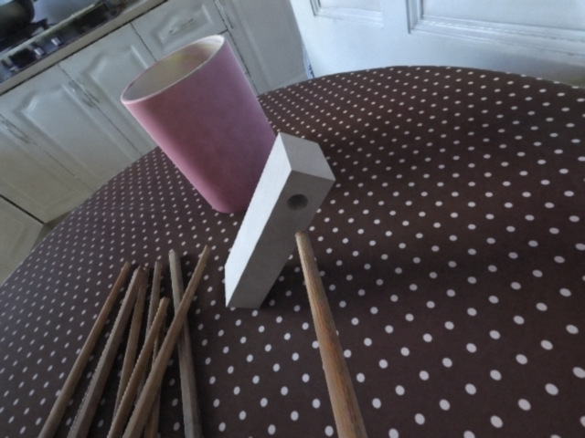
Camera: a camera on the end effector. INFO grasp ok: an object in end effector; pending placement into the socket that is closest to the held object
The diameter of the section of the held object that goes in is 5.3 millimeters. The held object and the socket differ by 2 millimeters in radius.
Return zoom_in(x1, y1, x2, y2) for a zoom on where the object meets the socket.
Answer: zoom_in(240, 160, 380, 300)
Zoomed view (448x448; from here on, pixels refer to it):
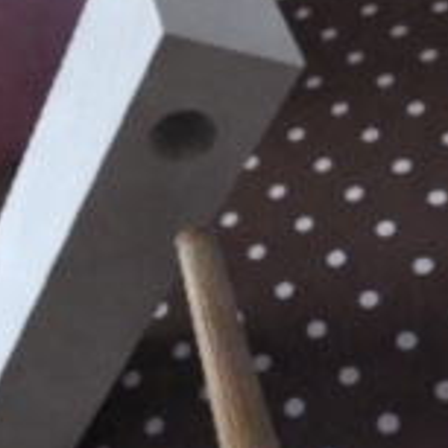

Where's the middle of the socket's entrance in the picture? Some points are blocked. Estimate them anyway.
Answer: (182, 136)

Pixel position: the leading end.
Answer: (195, 236)

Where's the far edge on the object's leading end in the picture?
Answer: (198, 248)

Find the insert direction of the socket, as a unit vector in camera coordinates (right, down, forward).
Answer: [-0.19, -0.69, 0.70]

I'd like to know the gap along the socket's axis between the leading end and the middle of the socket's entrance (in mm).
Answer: 16

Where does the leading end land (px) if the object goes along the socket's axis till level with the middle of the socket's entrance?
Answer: (170, 150)

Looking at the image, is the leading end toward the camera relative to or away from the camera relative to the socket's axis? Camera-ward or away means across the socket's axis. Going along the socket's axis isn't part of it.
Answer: away

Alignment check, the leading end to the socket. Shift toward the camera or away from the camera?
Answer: toward

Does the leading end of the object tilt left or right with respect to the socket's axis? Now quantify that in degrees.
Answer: 1 deg right

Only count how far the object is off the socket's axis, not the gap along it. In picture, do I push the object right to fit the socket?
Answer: Yes

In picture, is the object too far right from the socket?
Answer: No

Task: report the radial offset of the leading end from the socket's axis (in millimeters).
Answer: 3
